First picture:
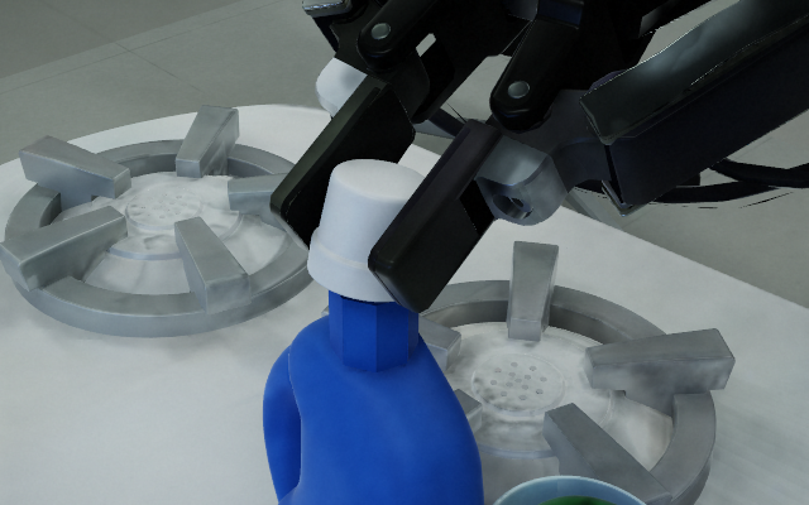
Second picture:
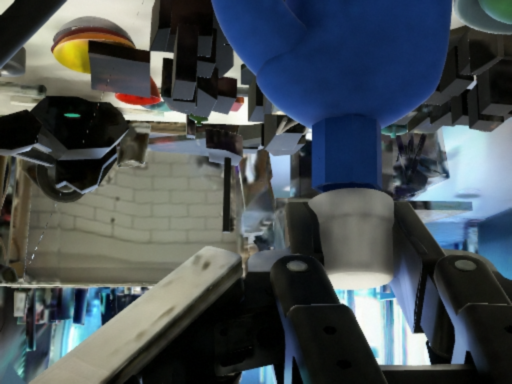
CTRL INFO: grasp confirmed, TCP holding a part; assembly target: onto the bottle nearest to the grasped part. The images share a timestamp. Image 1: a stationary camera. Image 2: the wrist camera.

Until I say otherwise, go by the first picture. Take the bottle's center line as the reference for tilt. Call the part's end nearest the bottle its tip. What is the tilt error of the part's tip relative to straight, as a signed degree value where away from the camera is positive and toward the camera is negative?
-9°
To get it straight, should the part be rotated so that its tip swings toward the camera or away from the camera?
Away from the camera
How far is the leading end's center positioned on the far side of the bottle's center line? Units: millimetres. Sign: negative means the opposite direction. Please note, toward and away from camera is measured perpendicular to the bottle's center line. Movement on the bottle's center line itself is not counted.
-4.3
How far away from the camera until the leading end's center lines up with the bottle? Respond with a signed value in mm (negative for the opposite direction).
4.3
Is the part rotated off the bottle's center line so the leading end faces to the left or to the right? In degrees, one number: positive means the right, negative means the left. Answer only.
-10
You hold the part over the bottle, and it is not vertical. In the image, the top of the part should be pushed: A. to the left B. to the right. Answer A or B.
A
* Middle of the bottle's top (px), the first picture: (374, 278)
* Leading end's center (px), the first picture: (365, 274)
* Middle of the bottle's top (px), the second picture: (346, 188)
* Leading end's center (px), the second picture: (349, 205)
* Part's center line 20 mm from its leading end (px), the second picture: (353, 270)
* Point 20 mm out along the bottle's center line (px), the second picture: (347, 258)
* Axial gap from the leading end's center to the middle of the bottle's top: 4.1 mm
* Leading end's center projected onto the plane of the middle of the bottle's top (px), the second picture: (349, 191)
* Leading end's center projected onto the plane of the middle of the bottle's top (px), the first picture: (365, 289)
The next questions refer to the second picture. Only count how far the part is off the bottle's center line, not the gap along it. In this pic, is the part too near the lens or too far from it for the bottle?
Too far
